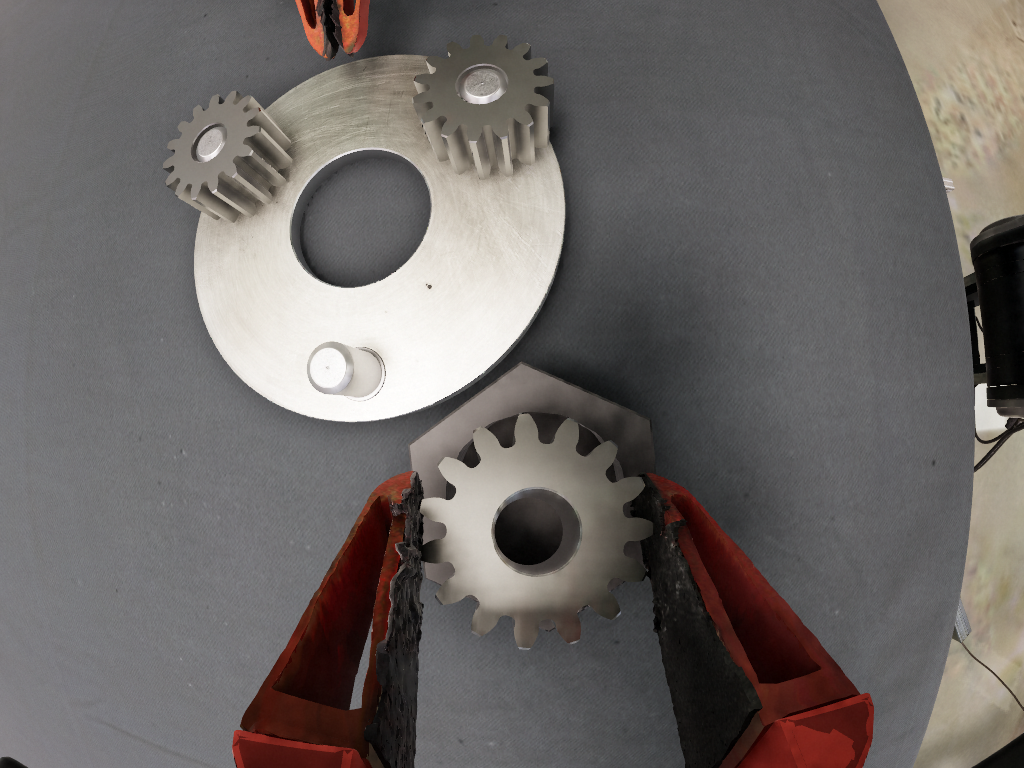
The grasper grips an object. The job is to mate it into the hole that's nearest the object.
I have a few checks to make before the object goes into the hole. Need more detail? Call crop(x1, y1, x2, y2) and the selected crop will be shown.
crop(360, 380, 690, 710)
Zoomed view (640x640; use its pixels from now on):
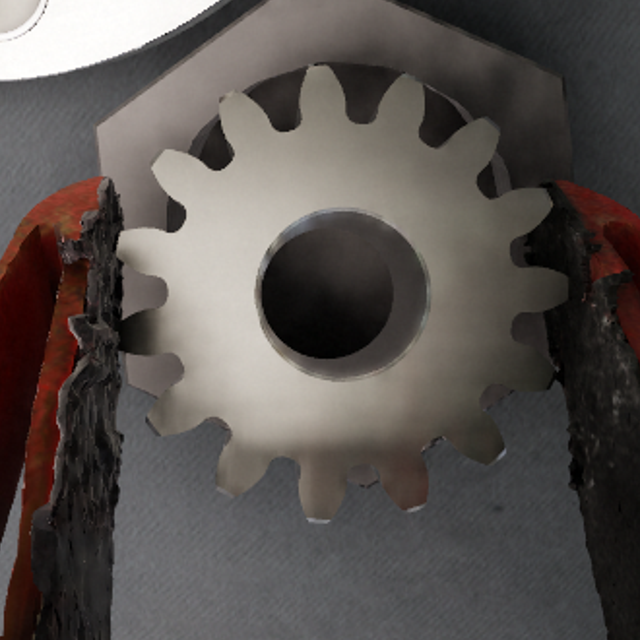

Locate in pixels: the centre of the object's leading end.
(327, 293)

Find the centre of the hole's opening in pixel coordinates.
(341, 239)

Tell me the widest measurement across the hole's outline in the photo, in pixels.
353 px

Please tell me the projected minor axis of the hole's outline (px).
341 px

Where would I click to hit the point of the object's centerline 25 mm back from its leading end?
(343, 294)

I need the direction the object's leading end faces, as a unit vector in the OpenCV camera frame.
[-0.03, 0.28, 0.96]

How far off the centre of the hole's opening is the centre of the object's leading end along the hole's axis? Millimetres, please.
Hard to tell from nearly end-on: about 6 to 20 mm. A side view would settle it.

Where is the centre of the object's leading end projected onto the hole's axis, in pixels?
(341, 255)

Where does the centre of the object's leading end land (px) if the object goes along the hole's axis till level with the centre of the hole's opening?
(328, 274)

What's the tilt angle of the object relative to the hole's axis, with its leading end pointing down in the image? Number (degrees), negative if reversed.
13

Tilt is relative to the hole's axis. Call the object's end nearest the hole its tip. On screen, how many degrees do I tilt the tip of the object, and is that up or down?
13°, up

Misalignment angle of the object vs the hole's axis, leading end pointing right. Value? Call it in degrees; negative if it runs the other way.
-4

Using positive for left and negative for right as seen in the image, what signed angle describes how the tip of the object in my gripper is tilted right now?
4°

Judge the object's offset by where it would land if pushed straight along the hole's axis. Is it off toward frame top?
No

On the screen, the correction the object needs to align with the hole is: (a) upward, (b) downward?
(a) upward
